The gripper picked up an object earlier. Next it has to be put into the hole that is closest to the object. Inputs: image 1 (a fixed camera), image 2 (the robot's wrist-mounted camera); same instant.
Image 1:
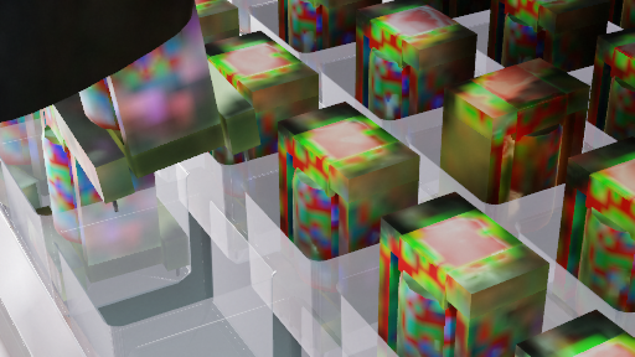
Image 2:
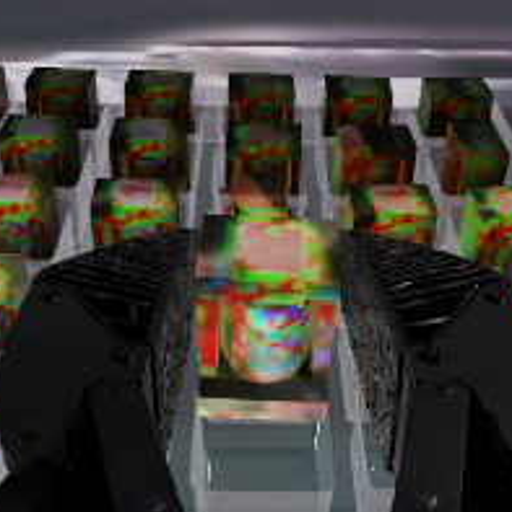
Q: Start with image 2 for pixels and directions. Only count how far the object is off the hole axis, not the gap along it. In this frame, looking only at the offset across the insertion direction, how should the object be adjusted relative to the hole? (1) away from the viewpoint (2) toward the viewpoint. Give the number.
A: 2
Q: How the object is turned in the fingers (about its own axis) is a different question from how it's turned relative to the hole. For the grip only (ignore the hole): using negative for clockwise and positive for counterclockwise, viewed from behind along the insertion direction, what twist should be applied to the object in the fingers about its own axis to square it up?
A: 2°
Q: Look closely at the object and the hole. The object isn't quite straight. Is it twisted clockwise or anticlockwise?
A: clockwise
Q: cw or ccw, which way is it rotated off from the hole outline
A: cw
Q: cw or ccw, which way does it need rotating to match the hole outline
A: ccw
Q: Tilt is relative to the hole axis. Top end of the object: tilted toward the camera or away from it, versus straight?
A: Toward
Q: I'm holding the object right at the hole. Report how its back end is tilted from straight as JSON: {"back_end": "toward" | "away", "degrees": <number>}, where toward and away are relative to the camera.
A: {"back_end": "toward", "degrees": 8}
